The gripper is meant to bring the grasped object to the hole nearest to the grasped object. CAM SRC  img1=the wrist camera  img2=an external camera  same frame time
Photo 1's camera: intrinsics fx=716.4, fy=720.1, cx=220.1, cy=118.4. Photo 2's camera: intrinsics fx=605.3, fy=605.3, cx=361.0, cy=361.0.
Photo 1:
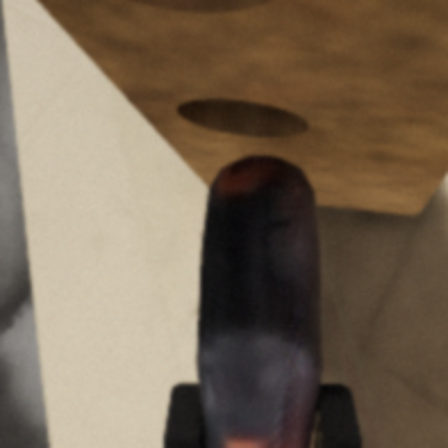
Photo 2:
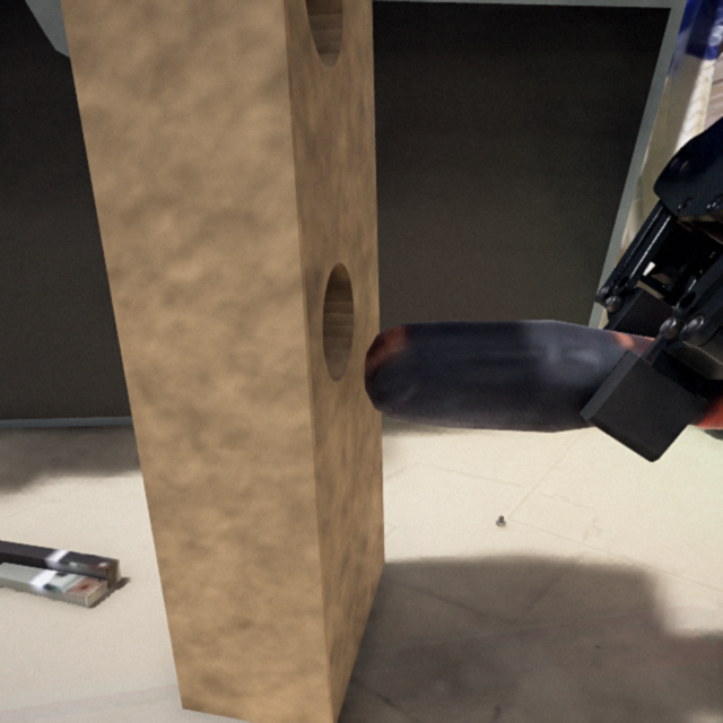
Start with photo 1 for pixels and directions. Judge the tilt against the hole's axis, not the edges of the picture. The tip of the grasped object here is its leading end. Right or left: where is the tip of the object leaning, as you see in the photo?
left
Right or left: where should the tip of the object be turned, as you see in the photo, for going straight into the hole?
right
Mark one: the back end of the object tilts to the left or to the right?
right
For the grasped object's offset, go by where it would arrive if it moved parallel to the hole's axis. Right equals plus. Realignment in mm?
-5.2 mm
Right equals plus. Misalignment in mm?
5.2 mm
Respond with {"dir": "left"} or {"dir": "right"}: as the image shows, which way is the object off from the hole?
{"dir": "right"}
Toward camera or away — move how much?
13.5 mm toward the camera.
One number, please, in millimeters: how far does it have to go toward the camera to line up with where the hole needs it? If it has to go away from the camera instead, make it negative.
+13.5 mm
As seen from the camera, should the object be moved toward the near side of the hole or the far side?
near
